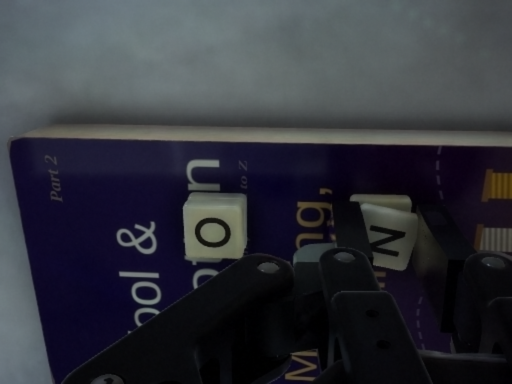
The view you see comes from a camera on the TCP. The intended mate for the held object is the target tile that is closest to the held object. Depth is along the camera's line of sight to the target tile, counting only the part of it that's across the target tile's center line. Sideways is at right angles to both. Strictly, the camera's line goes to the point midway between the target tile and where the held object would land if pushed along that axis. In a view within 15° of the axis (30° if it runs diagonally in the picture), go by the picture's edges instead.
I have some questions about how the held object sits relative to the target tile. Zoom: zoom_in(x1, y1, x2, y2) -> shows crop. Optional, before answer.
zoom_in(310, 170, 430, 290)
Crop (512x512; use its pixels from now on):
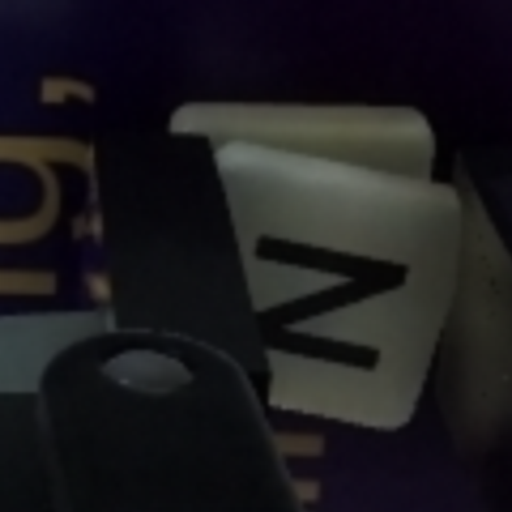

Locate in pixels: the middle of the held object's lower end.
(310, 275)

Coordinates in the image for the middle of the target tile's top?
(297, 242)

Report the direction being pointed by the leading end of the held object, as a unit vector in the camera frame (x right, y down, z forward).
[0.09, -0.38, 0.92]

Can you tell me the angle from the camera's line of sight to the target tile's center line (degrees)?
27 deg

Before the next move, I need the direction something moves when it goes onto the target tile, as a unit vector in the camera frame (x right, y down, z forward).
[0.07, -0.37, 0.93]

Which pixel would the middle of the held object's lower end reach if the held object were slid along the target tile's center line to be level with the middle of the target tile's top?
(308, 269)

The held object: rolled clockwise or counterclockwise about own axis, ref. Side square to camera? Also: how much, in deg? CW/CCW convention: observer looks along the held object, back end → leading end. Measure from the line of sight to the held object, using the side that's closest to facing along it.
Clockwise, 30 deg

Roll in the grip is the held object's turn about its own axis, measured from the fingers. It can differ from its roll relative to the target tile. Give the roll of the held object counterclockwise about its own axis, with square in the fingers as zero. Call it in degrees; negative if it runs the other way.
-11

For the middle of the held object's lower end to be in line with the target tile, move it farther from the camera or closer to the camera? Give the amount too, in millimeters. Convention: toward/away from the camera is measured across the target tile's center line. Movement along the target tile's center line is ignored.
Closer, 2 mm

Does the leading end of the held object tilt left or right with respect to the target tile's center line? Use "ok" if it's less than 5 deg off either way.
ok

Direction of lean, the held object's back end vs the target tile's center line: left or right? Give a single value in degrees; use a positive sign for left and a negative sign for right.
1

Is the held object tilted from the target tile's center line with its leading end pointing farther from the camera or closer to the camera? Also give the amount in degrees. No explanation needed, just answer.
0 deg

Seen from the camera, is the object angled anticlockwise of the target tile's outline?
No

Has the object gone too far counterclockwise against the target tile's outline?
No
